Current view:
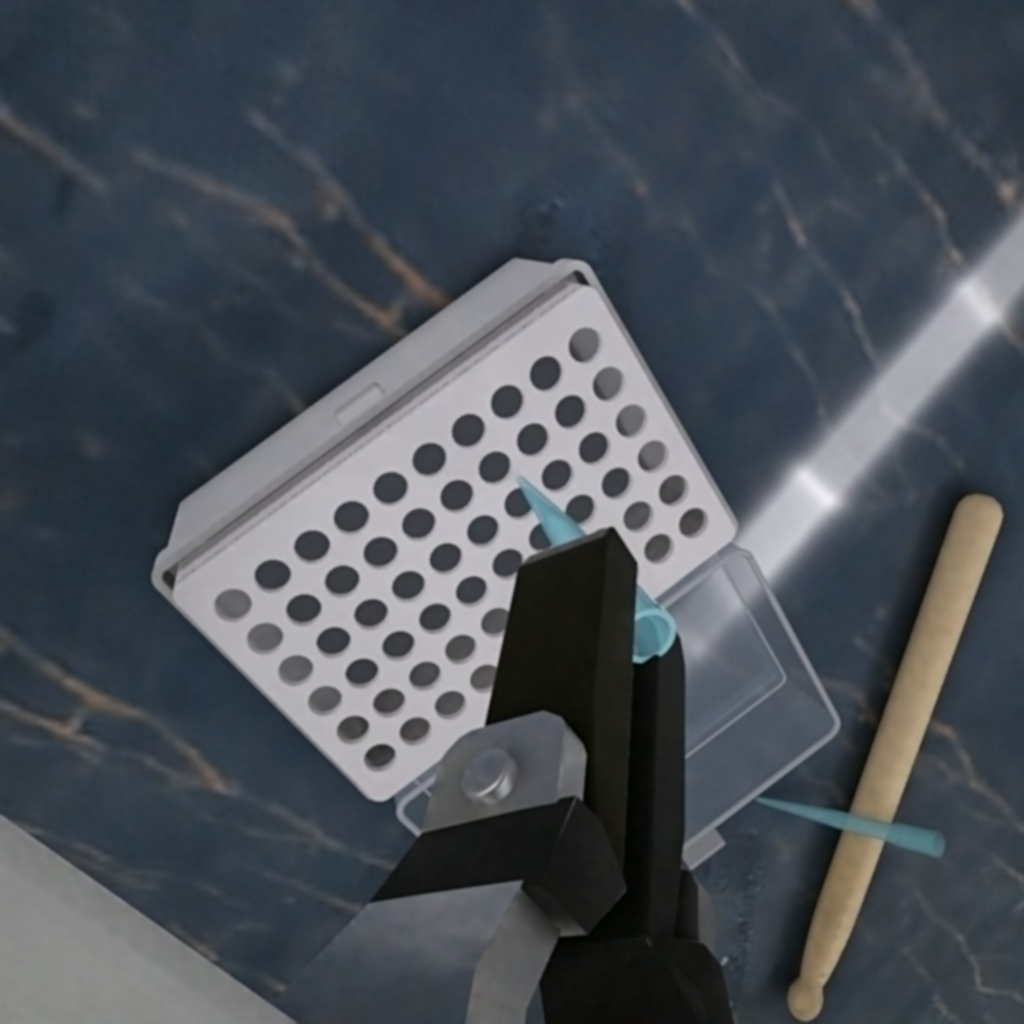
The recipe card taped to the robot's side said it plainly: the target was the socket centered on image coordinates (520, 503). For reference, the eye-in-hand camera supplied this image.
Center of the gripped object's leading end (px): (519, 478)
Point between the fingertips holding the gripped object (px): (608, 590)
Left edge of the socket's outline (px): (504, 505)
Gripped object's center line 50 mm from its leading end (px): (602, 578)
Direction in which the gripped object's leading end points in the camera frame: [-0.28, -0.38, 0.88]
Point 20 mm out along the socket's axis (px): (547, 533)
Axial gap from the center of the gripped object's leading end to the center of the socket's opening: 1.5 mm
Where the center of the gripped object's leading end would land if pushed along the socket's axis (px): (517, 476)
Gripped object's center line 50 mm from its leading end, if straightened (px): (601, 561)
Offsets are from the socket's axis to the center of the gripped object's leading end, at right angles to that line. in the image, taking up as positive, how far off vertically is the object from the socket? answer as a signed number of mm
+6.5 mm
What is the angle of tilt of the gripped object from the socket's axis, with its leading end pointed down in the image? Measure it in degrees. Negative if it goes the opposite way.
-4
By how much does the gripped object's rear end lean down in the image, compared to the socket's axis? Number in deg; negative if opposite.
4
